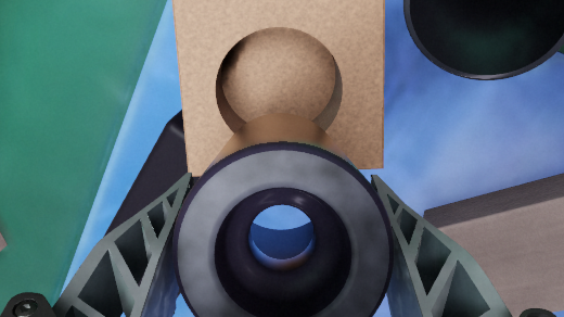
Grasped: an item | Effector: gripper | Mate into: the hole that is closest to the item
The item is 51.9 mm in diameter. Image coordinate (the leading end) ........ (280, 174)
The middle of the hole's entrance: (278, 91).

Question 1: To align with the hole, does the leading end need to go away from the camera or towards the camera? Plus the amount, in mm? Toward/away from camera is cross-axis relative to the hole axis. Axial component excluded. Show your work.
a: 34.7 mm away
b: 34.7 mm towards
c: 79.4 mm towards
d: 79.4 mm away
Leading end at (280, 174), hole at (278, 91)
Gap along the axis ≈ 5.5 mm
Pushed straight in, it lands at (280, 169)
Its miss has a component of 78.5 px away from the camera
Scale that way ≈ 2.26 px/mm
Offset = 78.5 / 2.26 = 34.7 mm
Answer: b

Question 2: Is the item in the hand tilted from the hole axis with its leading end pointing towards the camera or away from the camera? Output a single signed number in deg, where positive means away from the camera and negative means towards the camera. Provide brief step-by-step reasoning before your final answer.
Leading end at (280, 174)
50 mm back along its center line: (281, 199)
If it were straight, that would be at (282, 229)
The difference has a component of 28.6 px towards the camera
At about 2.71 px/mm, that's 28.6 / 2.71 = 10.6 mm
Its rear end leans asin(10.6 / 50) = 12° that way, so its leading end points away from the camera
Answer: 12

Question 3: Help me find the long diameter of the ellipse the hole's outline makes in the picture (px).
127

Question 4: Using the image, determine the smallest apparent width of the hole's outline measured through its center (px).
123

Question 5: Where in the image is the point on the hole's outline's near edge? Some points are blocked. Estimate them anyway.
(276, 27)

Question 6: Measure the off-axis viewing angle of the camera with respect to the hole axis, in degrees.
14

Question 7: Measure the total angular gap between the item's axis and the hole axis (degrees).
12
